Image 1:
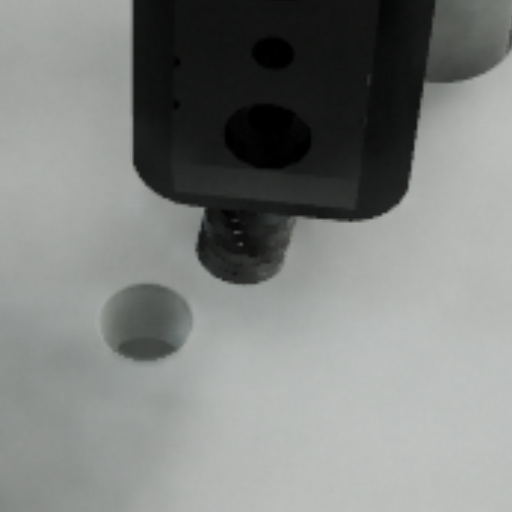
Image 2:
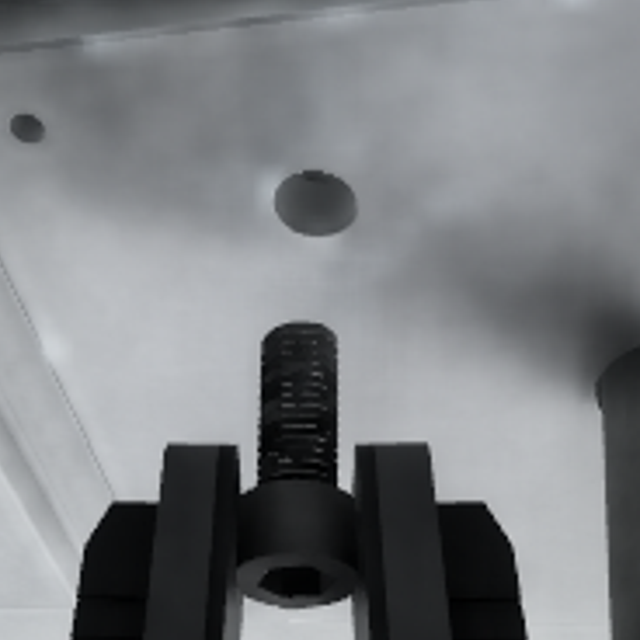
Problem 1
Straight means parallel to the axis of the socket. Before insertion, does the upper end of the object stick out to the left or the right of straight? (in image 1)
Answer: right
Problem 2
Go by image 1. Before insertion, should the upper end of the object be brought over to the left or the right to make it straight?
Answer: left
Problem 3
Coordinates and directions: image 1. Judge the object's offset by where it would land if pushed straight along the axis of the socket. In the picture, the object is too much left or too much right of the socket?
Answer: Too much right
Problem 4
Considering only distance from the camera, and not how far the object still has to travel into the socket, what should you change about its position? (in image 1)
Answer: Move it farther from the camera
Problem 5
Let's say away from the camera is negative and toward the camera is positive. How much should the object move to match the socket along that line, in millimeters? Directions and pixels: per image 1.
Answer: -1 mm
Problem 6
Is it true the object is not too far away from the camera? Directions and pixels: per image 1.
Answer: Yes
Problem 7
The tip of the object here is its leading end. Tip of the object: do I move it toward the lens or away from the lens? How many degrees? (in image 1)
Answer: Away from the lens, 5°
